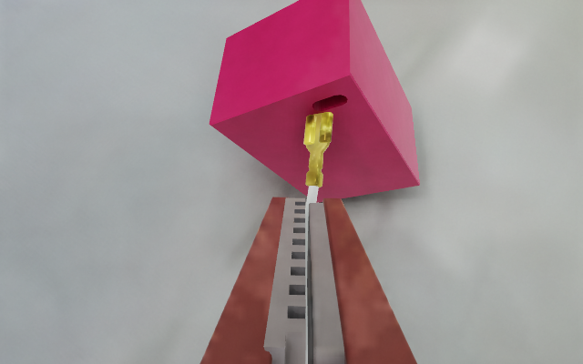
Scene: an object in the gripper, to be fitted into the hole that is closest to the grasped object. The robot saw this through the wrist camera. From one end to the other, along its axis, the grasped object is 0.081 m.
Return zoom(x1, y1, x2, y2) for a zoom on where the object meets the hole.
zoom(210, 80, 380, 250)
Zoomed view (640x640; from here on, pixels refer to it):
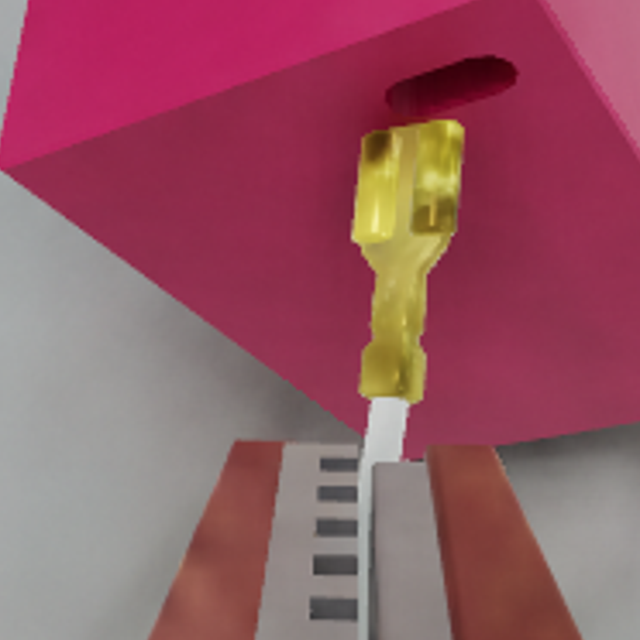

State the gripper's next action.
Swing the object's tail end 12° towards the camera, pivoting on its leading end. Move the object 2 mm right and 3 mm towards the camera. Then guide it straight in.
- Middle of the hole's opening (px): (450, 87)
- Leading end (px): (412, 124)
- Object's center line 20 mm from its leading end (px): (399, 425)
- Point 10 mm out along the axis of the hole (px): (447, 222)
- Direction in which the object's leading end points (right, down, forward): [0.06, -0.97, 0.24]
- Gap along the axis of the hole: 0 mm
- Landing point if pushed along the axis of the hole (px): (412, 119)
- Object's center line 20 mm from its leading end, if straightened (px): (402, 403)
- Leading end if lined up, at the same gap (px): (450, 92)
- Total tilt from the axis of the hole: 12°
